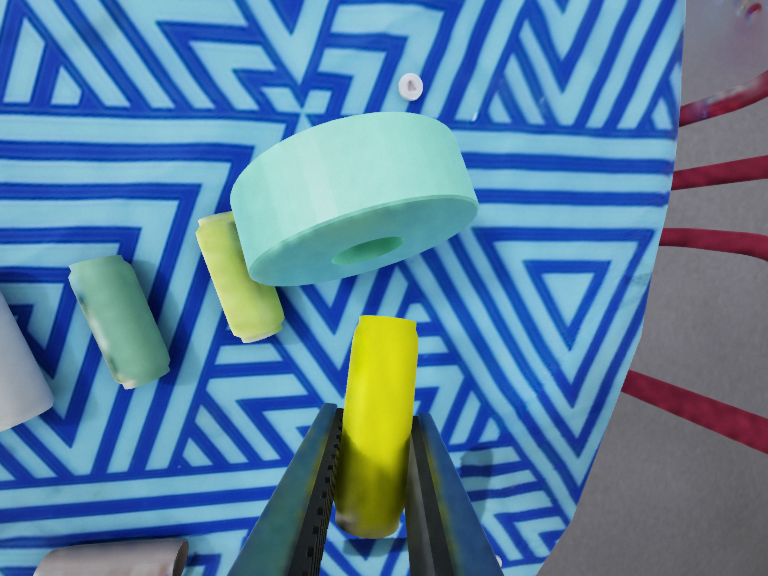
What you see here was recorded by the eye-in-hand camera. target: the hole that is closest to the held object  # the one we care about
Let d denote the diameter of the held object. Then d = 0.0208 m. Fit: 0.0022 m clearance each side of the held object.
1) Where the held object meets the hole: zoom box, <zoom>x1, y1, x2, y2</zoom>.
<zoom>170, 160, 570, 560</zoom>
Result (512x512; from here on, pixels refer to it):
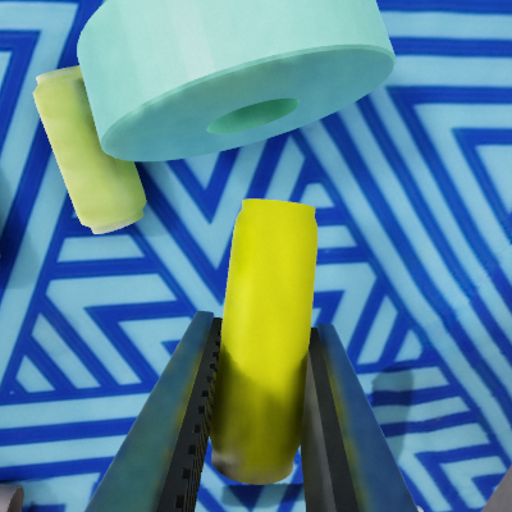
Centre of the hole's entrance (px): (253, 117)
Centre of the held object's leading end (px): (278, 204)
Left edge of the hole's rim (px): (207, 131)
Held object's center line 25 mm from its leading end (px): (267, 309)
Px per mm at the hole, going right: 3.8
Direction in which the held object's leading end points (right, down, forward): [0.11, -0.98, 0.19]
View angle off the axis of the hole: 77°
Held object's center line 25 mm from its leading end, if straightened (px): (309, 303)
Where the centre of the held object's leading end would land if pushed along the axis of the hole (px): (251, 116)
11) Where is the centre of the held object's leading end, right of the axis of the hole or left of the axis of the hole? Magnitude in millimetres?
0.4 mm left
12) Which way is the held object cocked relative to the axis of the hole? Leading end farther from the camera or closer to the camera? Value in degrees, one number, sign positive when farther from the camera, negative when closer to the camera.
5
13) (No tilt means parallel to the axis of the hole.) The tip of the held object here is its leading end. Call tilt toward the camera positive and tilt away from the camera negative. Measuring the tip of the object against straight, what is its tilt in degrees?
-5°
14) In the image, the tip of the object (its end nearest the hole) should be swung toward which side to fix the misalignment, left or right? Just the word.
left
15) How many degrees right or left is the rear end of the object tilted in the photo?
23° left.
